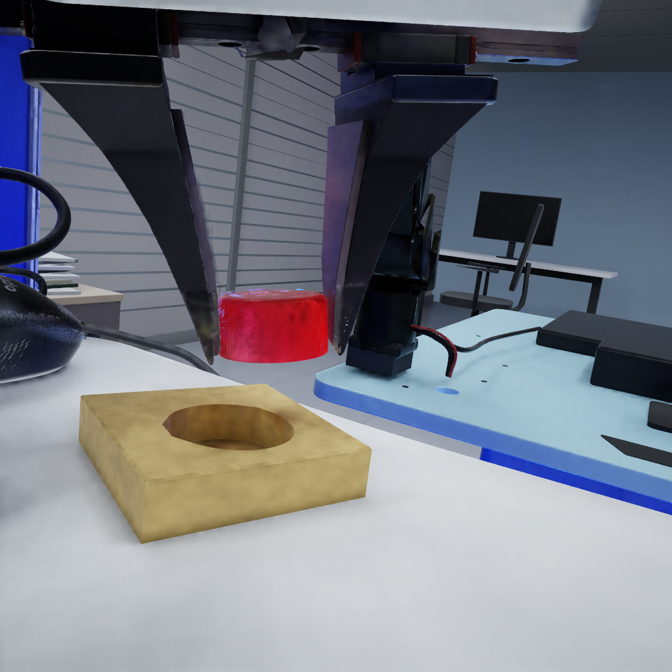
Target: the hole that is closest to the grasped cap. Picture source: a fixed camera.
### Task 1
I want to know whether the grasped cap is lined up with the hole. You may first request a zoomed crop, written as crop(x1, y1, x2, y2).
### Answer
crop(110, 200, 400, 490)
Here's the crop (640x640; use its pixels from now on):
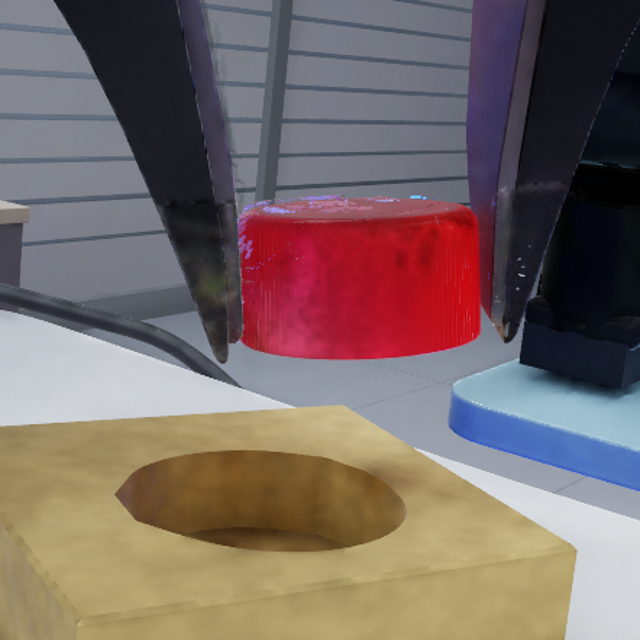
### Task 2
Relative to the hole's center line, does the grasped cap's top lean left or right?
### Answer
left
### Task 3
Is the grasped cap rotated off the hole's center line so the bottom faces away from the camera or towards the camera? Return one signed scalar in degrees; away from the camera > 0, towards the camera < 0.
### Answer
-2
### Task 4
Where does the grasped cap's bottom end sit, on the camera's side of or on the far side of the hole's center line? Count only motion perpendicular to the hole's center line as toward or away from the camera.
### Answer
far side
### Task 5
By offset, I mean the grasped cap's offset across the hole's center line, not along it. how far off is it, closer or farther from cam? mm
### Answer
farther, 14 mm
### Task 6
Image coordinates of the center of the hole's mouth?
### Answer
(265, 495)
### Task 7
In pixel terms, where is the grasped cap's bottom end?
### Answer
(355, 341)
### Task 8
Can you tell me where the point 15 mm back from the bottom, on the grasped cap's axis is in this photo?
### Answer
(352, 230)
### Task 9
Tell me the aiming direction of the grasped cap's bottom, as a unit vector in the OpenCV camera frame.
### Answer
[0.01, 0.99, 0.17]
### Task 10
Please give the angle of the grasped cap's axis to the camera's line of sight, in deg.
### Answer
79 degrees
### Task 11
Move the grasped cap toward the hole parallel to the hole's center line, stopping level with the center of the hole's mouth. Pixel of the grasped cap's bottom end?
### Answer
(342, 466)
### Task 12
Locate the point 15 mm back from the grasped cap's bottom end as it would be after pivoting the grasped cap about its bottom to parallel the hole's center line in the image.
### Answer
(367, 231)
